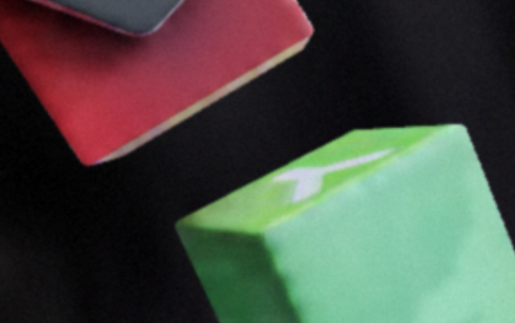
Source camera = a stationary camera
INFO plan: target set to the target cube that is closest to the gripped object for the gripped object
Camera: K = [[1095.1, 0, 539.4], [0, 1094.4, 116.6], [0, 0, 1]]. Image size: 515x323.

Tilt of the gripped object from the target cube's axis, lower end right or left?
right
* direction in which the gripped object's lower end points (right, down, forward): [0.51, 0.85, 0.13]
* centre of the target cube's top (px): (315, 173)
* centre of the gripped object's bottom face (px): (209, 100)
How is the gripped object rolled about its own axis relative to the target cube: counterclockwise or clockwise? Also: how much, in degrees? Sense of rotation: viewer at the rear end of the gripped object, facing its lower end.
22 degrees clockwise
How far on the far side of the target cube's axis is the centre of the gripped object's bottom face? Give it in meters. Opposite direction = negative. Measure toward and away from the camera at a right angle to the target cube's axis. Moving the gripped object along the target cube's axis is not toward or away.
0.0031
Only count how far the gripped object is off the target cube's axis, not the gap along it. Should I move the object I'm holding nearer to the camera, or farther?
I should move it nearer.
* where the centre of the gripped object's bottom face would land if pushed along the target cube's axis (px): (252, 195)
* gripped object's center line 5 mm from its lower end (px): (187, 66)
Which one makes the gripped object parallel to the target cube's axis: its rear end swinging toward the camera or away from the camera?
toward
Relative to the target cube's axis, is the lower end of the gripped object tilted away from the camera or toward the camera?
toward
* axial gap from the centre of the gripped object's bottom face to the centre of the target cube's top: 0.0134 m
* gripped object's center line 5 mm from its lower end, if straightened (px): (193, 64)
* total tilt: 12 degrees
